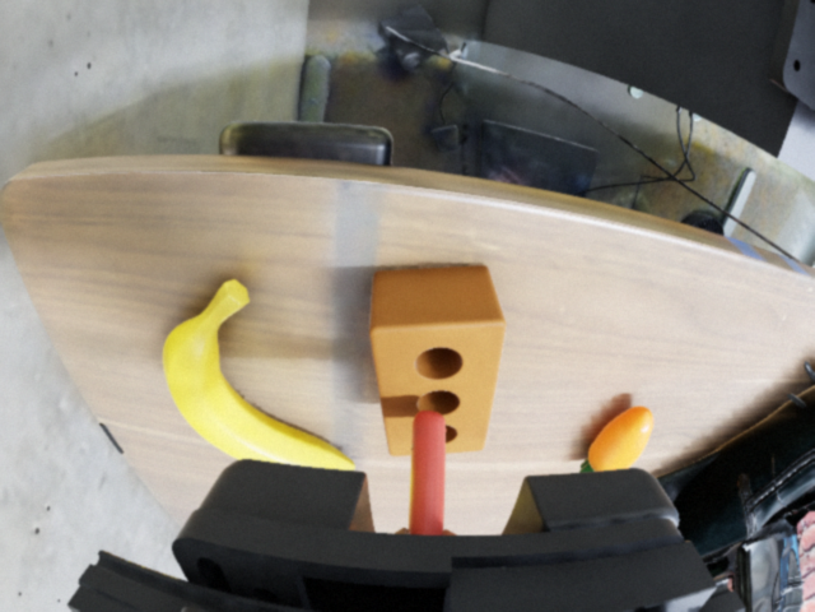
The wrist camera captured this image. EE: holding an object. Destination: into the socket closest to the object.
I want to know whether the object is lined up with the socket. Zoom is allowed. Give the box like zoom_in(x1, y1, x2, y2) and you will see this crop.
zoom_in(370, 370, 560, 560)
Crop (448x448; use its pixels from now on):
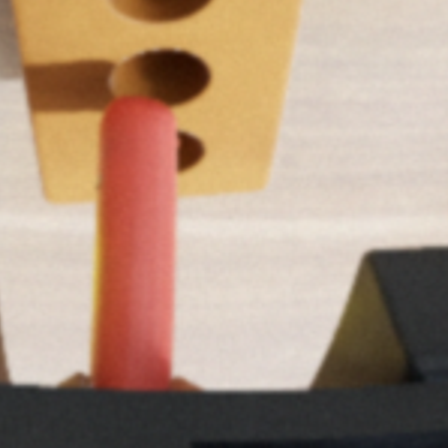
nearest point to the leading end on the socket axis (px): (162, 104)
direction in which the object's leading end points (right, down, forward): [0.13, -0.64, 0.76]
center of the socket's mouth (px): (159, 80)
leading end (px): (138, 106)
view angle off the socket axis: 53°

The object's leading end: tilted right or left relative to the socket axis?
right

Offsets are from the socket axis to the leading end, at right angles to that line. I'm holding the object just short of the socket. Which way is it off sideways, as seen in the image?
Left.
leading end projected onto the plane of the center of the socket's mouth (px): (136, 82)

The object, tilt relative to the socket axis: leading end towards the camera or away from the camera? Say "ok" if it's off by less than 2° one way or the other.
ok
